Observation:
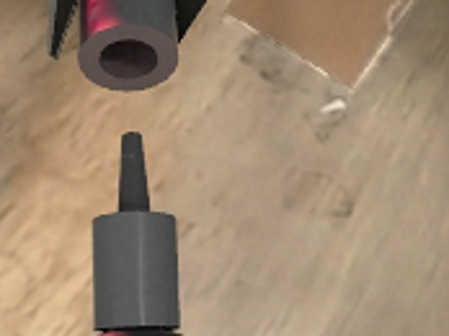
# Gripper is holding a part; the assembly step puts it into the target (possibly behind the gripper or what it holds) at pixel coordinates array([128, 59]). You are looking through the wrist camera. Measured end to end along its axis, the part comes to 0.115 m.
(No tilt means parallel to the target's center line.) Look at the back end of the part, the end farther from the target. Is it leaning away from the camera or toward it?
Away
